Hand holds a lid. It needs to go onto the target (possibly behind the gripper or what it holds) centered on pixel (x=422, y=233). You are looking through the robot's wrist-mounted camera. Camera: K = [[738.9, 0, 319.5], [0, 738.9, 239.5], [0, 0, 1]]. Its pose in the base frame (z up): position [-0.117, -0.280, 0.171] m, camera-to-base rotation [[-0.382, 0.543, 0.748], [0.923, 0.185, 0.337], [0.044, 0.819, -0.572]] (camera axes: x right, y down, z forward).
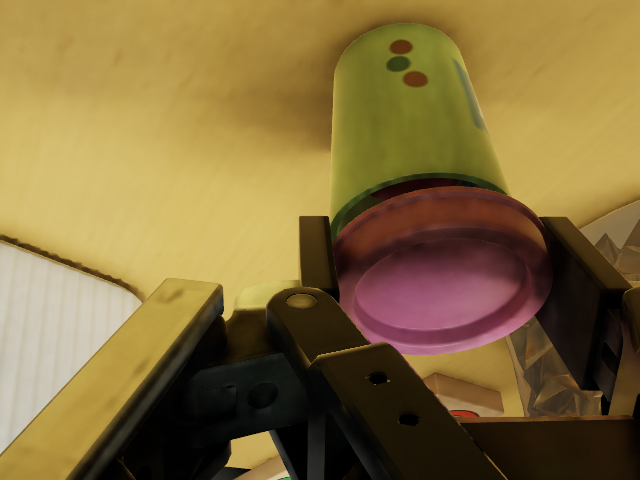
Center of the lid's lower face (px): [435, 263]
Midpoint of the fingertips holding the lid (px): [428, 252]
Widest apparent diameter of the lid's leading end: 225 px
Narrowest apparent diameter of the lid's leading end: 136 px
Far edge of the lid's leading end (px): [444, 324]
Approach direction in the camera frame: [-0.04, -0.82, 0.57]
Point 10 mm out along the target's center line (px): [427, 268]
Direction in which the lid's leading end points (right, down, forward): [-0.04, -0.76, 0.65]
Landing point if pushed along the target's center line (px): [427, 216]
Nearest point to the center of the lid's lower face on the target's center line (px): [429, 279]

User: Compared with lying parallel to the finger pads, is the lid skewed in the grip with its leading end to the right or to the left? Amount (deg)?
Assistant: 1° left

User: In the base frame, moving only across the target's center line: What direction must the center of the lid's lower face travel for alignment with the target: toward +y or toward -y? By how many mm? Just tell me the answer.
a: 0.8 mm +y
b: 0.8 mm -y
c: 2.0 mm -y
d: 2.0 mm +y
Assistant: d

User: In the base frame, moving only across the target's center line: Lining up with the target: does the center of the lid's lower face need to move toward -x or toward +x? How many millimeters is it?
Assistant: 6.5 mm +x

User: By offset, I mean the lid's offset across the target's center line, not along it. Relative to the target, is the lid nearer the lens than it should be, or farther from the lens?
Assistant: Nearer

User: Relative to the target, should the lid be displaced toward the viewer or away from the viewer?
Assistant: Away from the viewer

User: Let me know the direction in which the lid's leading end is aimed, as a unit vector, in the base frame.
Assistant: [0.09, 0.04, -1.00]

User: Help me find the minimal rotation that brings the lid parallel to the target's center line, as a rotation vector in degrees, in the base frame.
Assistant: [-2, 5, 0]

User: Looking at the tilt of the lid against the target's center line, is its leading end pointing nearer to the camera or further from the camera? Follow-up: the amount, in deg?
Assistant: 6° further

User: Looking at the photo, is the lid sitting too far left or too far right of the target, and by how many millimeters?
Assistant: Too far right, 2.0 mm

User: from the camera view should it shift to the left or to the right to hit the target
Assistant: to the left

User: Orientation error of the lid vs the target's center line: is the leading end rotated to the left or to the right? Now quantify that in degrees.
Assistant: 1° left

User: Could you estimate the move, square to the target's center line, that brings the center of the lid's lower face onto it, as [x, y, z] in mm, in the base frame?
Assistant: [6.5, 2.0, 0.0]
